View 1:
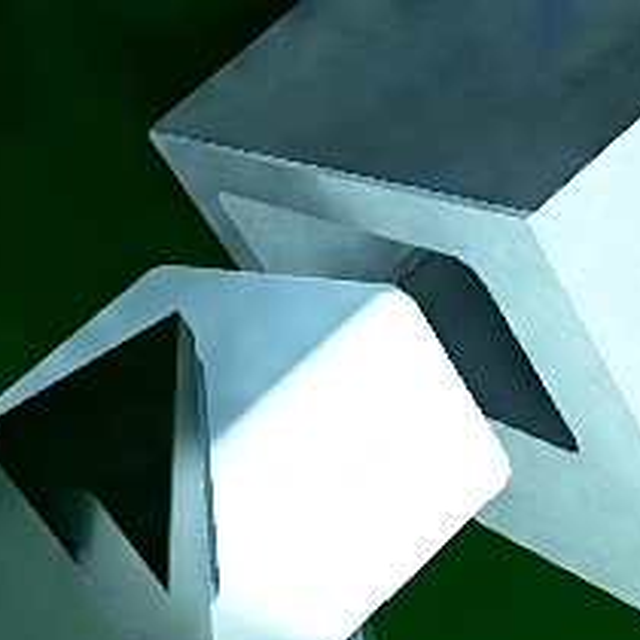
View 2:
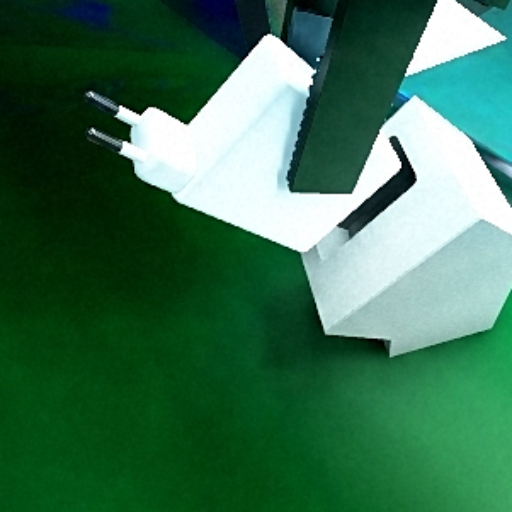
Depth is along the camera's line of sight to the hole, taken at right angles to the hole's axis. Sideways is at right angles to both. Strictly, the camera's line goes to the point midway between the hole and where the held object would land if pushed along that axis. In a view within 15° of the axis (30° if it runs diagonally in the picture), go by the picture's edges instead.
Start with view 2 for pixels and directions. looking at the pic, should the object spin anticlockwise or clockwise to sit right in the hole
clockwise

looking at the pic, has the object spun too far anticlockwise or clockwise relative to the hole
anticlockwise

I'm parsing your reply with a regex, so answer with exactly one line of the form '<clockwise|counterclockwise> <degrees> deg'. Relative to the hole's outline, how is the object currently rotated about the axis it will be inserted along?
counterclockwise 4.5 deg

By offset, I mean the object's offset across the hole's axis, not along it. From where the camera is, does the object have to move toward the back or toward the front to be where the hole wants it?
front

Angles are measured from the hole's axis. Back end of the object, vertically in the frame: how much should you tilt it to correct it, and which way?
6.3°, down

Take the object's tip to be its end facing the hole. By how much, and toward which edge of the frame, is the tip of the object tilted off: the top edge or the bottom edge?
6.3° toward the bottom edge

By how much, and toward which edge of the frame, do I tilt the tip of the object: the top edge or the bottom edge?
6.3° toward the top edge
